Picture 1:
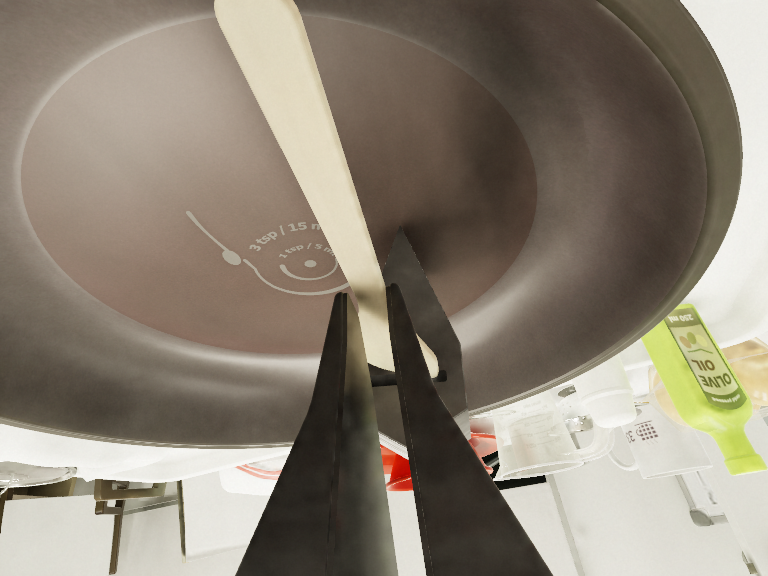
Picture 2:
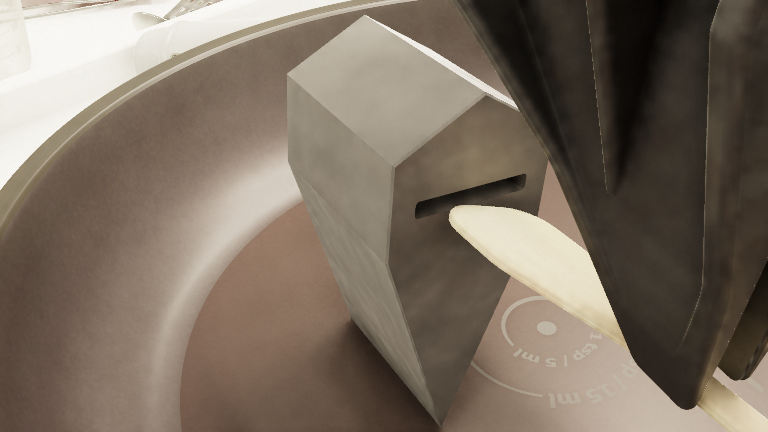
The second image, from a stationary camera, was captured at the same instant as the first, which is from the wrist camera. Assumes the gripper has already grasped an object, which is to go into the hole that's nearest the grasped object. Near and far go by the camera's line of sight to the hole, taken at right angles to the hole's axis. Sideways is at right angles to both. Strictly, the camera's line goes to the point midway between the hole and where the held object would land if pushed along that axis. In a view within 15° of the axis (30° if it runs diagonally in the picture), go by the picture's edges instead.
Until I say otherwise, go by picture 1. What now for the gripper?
Swing the object's back end 2.4 degrees farther from the camera, pivoting on its leading end. Turn it 17.4 degrees counterclockwise, as seen from its back end. Move the object 2.0 mm closer to the camera. Then guide it straight in.
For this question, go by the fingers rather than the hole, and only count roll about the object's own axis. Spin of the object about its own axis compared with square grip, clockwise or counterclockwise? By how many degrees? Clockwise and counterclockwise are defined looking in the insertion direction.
21.8 degrees clockwise
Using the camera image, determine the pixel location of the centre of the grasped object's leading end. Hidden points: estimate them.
[402, 370]
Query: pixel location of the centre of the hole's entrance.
[405, 378]
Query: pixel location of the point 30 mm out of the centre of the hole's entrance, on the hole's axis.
[391, 347]
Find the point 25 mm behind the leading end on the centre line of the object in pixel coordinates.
[392, 346]
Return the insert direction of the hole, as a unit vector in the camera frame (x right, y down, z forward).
[0.20, 0.51, 0.84]
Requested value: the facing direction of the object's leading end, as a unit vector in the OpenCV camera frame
[0.16, 0.48, 0.86]
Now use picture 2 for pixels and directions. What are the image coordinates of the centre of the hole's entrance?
[472, 195]
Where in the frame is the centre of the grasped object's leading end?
[483, 209]
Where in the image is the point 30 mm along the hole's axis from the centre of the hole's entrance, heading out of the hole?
[561, 267]
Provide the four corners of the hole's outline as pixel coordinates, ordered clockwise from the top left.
[415, 202], [527, 172], [524, 189], [414, 219]
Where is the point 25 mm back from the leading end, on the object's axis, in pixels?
[555, 268]
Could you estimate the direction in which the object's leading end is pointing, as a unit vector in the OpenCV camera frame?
[-0.48, -0.47, 0.74]
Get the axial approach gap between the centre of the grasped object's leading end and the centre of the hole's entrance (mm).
3.6
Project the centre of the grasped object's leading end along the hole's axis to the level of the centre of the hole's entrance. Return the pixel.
[474, 201]
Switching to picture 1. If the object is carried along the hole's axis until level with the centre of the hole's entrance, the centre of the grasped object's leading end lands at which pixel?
[403, 374]
